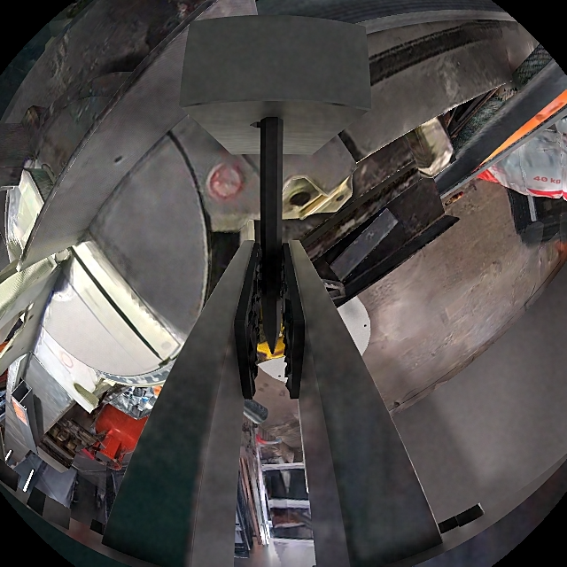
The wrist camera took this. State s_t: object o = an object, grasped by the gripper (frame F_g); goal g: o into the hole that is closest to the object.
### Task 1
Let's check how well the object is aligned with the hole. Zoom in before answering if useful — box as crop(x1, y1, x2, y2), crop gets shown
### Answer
crop(230, 90, 350, 210)
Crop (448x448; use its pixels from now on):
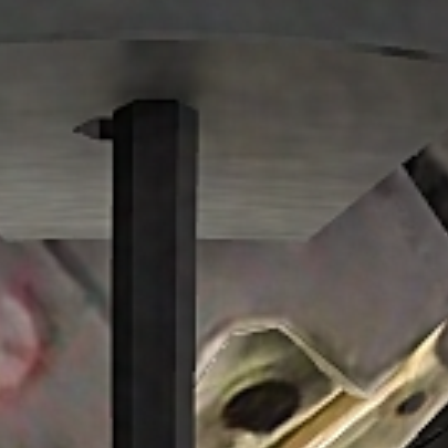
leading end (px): [155, 107]
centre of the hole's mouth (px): [121, 129]
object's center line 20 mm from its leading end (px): [153, 311]
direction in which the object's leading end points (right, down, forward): [0.01, -0.92, -0.39]
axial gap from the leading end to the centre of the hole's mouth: 0.3 mm

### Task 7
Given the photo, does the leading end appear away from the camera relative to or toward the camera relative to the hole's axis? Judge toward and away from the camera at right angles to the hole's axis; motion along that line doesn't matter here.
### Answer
toward

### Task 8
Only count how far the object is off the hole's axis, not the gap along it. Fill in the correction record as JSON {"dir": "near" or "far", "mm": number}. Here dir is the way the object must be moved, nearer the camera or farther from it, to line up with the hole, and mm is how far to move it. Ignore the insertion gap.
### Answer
{"dir": "far", "mm": 8.9}

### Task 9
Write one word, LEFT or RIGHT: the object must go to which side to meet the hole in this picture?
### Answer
LEFT

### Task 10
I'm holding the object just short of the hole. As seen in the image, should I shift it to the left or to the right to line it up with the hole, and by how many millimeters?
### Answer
To the left, 3.3 mm
